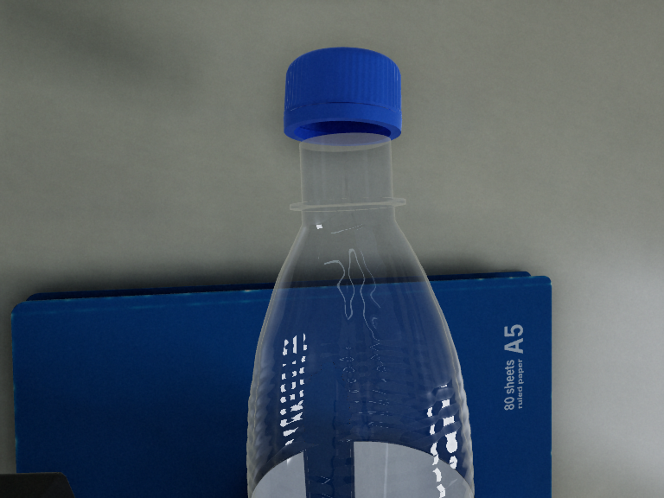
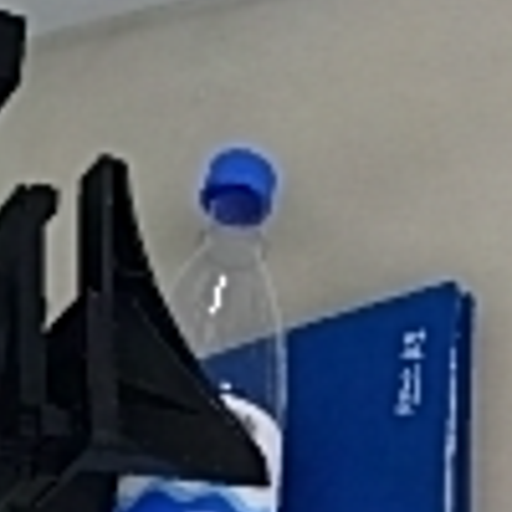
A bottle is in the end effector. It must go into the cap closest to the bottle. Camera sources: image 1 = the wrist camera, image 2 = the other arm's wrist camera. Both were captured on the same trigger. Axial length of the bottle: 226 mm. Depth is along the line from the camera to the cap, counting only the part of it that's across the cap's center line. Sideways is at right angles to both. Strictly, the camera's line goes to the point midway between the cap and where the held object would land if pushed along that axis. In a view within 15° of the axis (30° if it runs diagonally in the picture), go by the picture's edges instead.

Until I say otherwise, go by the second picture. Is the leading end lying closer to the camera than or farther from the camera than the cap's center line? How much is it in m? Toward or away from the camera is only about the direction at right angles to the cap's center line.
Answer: 0.0004 m farther
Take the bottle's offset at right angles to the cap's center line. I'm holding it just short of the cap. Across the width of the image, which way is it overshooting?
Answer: To the right.
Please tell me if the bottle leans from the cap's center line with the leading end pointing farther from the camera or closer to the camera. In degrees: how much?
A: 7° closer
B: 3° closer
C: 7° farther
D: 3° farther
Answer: D
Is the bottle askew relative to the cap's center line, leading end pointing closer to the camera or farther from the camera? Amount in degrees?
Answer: 3° farther
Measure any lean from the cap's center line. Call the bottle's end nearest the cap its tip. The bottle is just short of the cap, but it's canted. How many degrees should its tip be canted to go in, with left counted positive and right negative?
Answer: -2°
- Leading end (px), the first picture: (344, 143)
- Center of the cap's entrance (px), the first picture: (342, 133)
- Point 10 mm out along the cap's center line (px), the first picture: (341, 170)
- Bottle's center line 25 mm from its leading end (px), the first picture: (349, 234)
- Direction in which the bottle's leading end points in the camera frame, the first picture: [-0.05, -1.00, -0.03]
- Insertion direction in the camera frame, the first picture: [0.02, -1.00, -0.02]
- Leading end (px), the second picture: (239, 210)
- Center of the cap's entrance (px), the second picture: (234, 204)
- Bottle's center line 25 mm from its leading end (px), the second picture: (229, 262)
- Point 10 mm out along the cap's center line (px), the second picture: (229, 225)
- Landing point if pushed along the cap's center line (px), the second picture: (240, 206)
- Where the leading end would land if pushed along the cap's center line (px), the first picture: (345, 135)
